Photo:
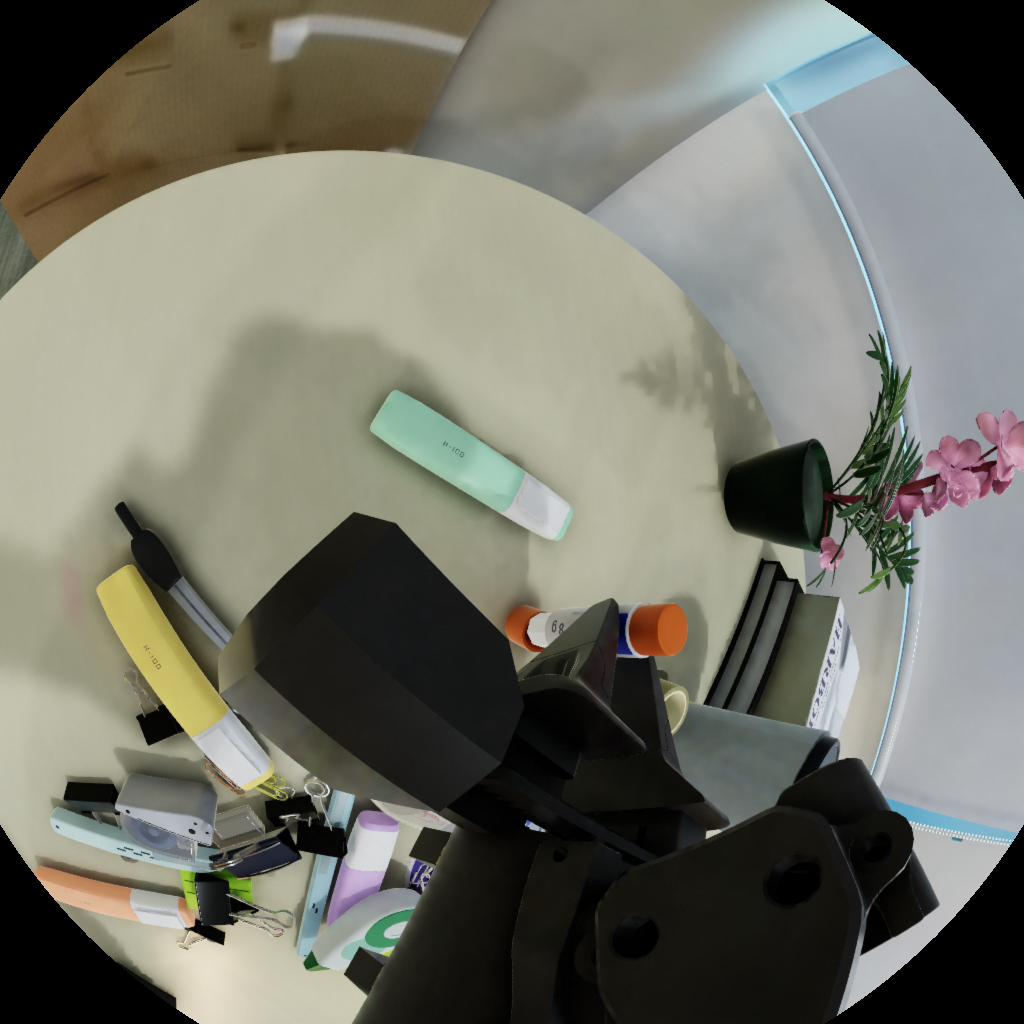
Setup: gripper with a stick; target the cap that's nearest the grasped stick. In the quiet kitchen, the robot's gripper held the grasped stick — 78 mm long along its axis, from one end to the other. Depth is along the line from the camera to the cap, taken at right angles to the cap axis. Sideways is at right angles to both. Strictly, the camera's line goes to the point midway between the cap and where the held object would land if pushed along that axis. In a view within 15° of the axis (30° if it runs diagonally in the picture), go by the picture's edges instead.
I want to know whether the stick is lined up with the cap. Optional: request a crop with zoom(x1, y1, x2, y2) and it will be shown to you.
zoom(490, 580, 590, 680)
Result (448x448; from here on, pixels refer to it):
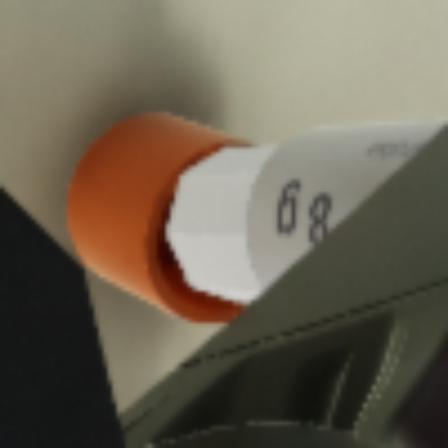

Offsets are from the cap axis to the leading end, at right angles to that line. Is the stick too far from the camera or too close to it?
Too close to the camera, by 4.7 mm.

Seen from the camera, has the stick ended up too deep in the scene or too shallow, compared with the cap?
Too shallow

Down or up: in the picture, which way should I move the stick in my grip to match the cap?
down

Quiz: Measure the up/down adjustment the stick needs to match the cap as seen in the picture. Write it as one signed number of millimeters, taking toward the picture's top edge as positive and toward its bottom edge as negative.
-1.2 mm

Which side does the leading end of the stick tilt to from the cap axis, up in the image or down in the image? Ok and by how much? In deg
12° down

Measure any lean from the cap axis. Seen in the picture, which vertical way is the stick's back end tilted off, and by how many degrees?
Up, 12°
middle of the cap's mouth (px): (226, 234)
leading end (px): (231, 224)
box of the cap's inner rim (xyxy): [156, 155, 293, 311]
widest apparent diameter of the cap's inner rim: 163 px
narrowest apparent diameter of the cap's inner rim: 130 px
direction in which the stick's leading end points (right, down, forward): [-0.52, 0.22, 0.83]
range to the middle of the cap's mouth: 21.0 cm
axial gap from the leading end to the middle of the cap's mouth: 6.4 mm
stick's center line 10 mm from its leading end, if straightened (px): (285, 246)
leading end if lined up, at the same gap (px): (258, 247)
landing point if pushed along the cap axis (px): (199, 211)
